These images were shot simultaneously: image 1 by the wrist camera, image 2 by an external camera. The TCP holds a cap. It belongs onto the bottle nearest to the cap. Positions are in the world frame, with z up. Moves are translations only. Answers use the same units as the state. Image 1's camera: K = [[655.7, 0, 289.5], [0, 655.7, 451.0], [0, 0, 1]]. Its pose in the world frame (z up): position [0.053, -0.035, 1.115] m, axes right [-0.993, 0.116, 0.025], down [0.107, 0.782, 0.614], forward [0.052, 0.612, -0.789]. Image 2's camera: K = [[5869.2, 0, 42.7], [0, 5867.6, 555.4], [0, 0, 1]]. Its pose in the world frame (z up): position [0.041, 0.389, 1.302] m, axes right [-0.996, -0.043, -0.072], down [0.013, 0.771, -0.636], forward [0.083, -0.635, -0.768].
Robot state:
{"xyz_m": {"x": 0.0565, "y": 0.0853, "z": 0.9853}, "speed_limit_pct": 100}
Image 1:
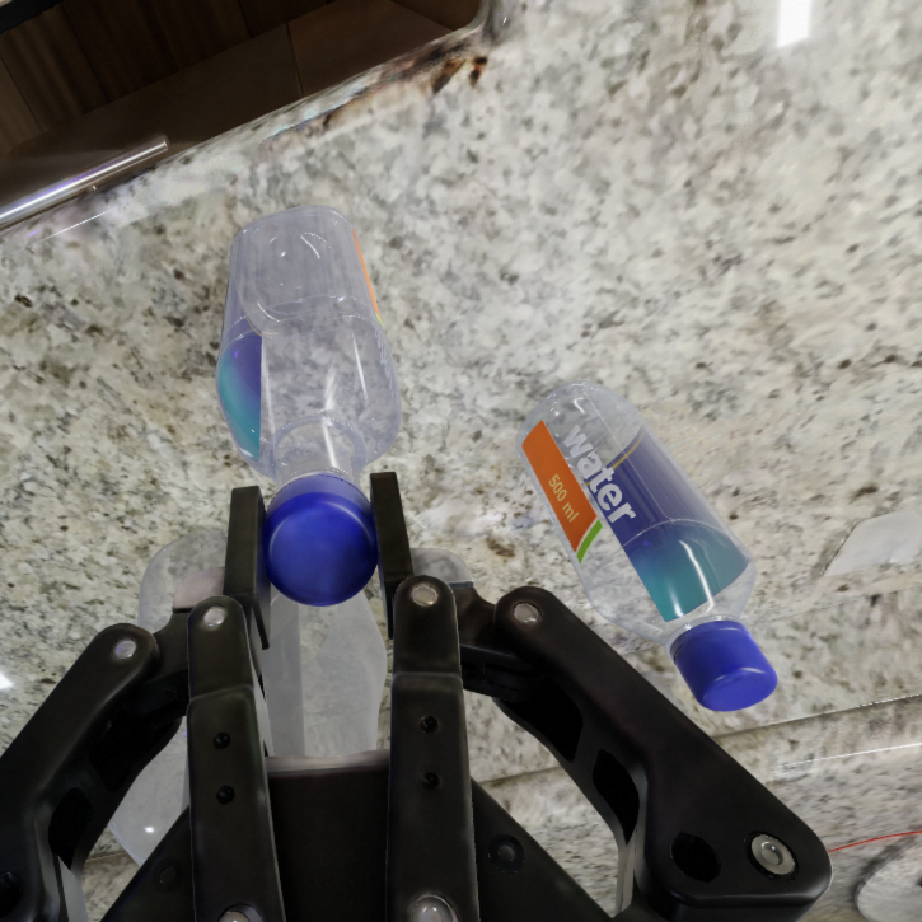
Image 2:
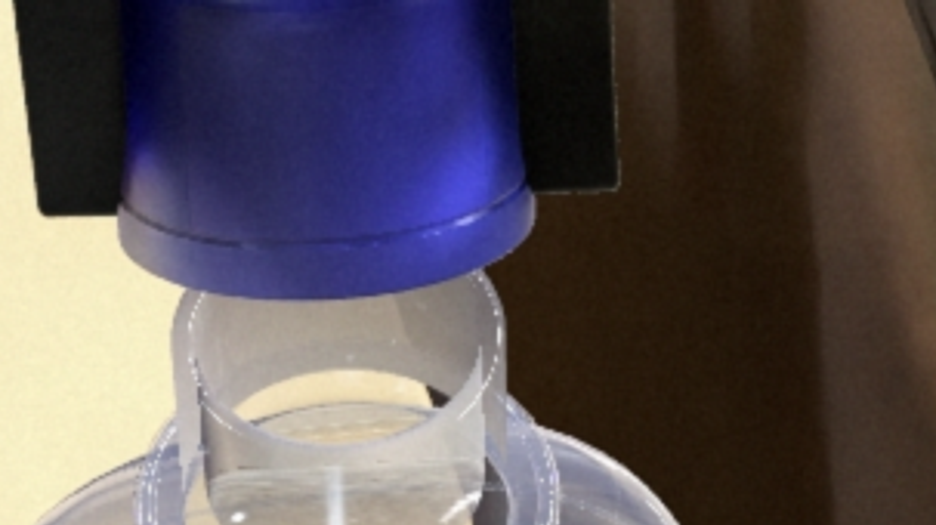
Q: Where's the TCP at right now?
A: {"x": 0.0565, "y": 0.0853, "z": 0.9853}
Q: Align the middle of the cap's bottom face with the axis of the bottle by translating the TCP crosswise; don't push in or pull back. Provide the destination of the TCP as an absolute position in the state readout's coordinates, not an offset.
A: {"x": 0.0560, "y": 0.0858, "z": 0.9853}
